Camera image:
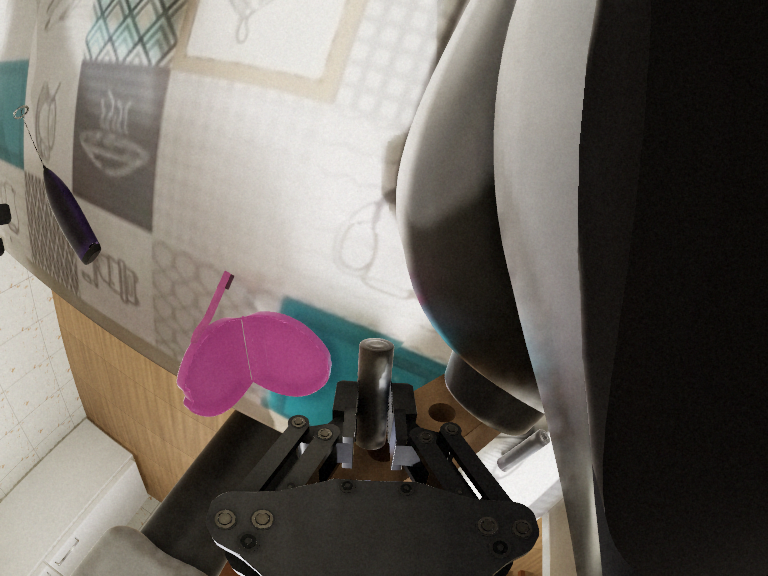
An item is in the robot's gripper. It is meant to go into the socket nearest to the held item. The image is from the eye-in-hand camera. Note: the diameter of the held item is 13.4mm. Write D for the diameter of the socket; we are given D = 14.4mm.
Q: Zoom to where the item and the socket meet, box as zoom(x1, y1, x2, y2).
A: zoom(300, 320, 460, 480)
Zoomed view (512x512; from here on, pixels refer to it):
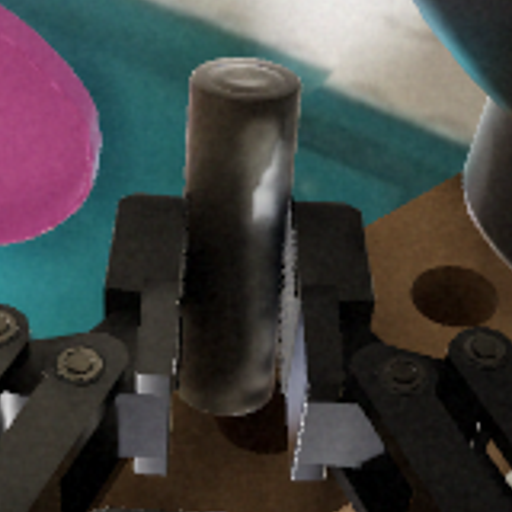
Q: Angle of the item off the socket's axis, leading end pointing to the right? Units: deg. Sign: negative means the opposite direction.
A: -1
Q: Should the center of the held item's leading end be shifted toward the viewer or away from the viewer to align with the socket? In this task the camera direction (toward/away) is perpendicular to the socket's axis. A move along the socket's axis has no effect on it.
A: Away
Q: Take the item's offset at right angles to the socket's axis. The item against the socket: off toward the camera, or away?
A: toward the camera
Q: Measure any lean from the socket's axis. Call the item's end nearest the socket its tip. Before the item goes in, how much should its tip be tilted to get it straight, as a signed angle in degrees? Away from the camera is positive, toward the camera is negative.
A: +11°
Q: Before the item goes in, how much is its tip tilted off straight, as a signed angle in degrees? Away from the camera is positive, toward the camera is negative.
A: -11°
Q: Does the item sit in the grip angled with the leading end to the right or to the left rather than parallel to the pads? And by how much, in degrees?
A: Left, 1°
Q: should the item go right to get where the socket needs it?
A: yes
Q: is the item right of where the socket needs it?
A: no
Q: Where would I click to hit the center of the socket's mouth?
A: (266, 414)
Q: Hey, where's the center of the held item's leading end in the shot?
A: (223, 394)
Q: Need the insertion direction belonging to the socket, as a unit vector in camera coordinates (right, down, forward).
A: [-0.06, 0.90, 0.43]
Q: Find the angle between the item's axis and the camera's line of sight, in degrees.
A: 52°
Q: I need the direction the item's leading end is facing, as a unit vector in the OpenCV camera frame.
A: [-0.07, 0.97, 0.24]
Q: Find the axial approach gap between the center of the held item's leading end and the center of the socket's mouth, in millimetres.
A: 7 mm
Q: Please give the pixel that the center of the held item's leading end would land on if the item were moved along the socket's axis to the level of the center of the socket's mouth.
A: (222, 424)
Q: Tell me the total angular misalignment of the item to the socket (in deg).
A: 11°
